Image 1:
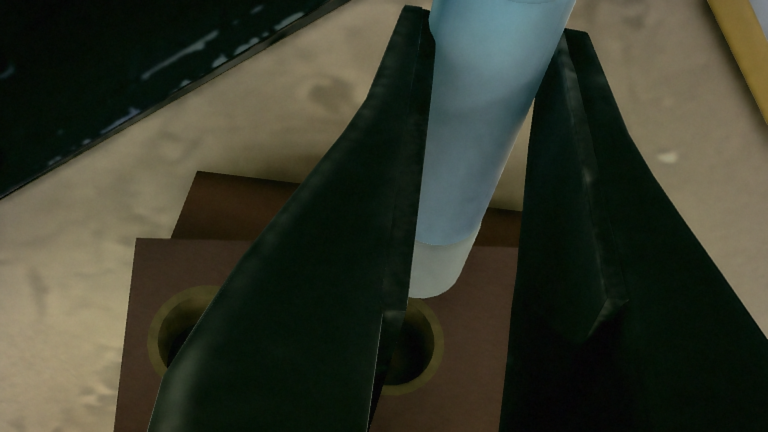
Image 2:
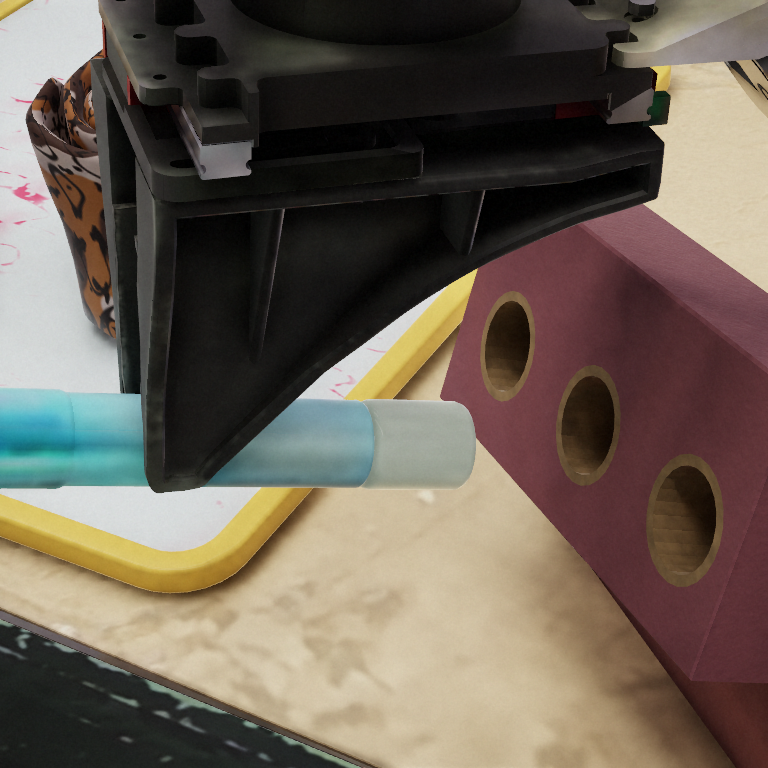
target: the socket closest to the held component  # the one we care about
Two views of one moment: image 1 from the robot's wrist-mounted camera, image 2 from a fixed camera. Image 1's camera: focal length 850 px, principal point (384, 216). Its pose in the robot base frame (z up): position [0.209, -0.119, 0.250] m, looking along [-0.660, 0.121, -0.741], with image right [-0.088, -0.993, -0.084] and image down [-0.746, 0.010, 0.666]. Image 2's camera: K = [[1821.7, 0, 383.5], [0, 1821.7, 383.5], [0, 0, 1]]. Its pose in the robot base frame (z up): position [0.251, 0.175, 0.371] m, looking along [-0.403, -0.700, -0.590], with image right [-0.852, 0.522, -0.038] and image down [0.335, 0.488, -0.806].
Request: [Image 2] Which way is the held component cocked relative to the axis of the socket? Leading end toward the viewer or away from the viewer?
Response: toward
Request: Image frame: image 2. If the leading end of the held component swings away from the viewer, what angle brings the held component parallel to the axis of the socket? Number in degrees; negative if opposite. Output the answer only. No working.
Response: 2
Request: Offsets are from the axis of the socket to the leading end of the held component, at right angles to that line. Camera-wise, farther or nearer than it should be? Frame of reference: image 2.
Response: Farther
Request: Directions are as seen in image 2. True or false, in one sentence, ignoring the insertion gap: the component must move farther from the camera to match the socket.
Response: False, it must not move farther from the camera.
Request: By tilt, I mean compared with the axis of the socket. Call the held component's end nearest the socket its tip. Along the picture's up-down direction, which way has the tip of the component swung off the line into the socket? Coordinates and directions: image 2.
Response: Upward
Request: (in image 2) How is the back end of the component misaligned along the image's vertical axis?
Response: Tilted down
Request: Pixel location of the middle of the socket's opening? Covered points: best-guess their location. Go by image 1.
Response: (389, 340)
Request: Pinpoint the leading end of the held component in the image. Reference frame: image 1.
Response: (416, 261)
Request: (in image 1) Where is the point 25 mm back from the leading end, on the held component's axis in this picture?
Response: (435, 204)
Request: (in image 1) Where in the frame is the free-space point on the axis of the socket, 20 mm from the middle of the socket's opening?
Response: (399, 314)
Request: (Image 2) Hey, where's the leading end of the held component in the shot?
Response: (460, 445)
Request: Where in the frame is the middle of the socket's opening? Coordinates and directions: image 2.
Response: (587, 425)
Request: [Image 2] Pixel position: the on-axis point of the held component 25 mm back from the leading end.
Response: (359, 444)
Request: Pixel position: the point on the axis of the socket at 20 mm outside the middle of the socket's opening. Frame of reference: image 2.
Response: (513, 417)
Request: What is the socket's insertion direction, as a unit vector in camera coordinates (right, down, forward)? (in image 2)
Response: [0.90, 0.10, 0.42]
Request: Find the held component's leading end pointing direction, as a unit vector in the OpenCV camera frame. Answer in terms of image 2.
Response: [0.92, 0.03, 0.38]
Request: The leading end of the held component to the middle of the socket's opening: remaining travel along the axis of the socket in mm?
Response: 29.3 mm
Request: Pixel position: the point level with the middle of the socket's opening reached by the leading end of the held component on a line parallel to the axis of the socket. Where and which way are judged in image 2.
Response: (569, 455)
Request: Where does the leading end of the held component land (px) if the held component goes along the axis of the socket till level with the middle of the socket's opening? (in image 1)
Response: (400, 305)
